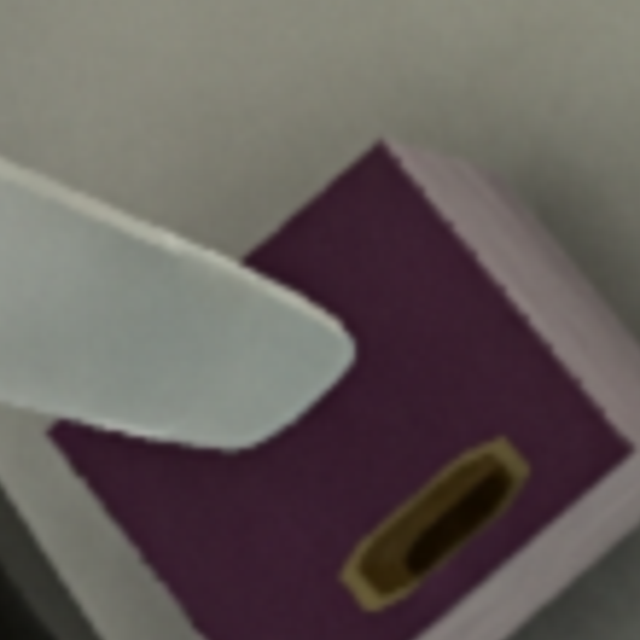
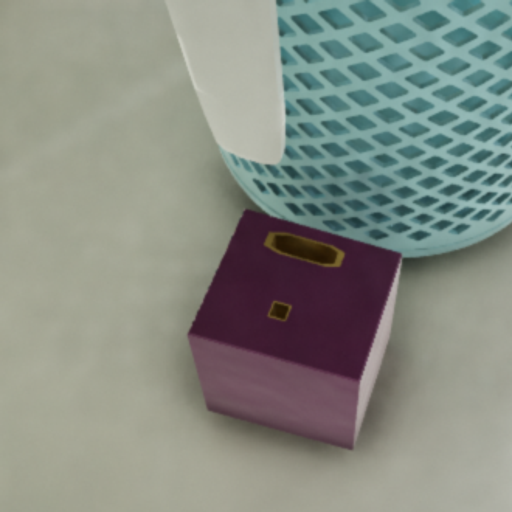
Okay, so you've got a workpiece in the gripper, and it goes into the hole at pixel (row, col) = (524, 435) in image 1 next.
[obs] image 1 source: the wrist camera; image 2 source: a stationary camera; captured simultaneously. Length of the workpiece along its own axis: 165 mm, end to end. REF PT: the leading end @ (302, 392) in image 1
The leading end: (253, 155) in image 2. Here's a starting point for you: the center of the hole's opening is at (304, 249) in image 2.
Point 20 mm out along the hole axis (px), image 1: (357, 531)
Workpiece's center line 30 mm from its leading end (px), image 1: (77, 309)
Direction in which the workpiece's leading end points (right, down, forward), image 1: [0.34, 0.26, 0.90]
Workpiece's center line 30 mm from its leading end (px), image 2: (224, 33)
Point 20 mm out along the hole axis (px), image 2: (303, 183)
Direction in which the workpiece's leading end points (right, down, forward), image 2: [-0.14, 0.33, 0.93]
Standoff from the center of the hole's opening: 32.7 mm
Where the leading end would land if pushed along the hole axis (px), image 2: (263, 269)
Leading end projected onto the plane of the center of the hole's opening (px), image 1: (436, 395)
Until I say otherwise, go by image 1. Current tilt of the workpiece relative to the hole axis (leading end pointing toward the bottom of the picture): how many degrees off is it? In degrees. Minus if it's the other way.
+7
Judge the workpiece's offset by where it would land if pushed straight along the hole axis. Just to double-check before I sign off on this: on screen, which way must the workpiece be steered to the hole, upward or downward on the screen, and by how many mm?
Downward, 8.1 mm
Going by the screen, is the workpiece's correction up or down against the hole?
The correction is down on the screen.
